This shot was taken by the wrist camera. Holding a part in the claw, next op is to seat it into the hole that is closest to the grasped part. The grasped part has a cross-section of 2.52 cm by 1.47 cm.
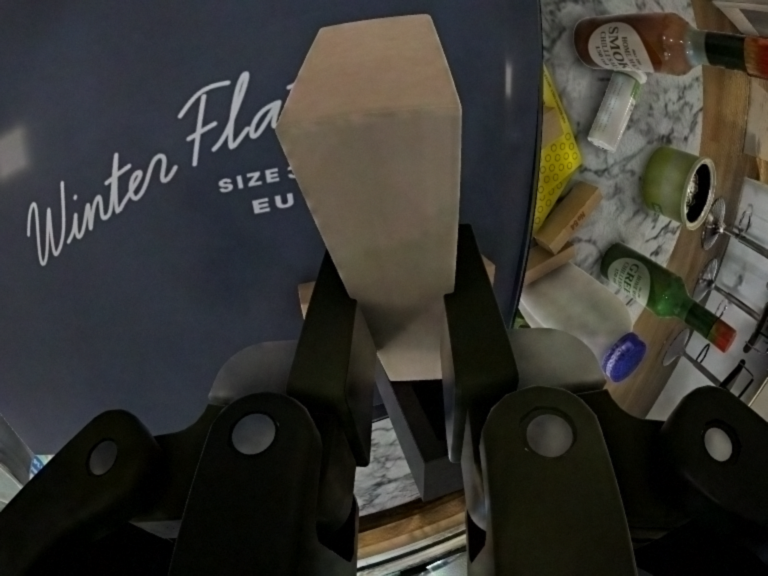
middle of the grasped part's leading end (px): (416, 335)
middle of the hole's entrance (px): (445, 404)
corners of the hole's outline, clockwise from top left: (410, 383), (450, 372), (483, 425), (438, 441)
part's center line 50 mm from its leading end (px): (397, 211)
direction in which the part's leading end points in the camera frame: [0.14, 0.49, 0.86]
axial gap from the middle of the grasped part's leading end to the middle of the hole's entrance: 30.3 mm
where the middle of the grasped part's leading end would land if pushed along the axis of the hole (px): (417, 406)
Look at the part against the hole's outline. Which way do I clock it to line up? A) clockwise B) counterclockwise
B
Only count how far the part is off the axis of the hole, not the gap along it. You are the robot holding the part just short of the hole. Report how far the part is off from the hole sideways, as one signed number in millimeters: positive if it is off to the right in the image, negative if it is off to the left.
-9.1 mm
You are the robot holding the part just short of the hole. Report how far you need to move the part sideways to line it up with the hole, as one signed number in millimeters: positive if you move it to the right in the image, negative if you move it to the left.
+9.1 mm
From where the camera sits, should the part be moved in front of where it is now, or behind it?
behind
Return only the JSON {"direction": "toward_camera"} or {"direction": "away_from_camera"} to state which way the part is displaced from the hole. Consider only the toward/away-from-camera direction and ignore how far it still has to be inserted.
{"direction": "toward_camera"}
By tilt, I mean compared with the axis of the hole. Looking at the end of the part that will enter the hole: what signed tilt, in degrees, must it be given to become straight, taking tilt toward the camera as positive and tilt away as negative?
29°
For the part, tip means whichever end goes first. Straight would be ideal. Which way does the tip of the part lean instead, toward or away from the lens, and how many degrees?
Away from the lens, 29°
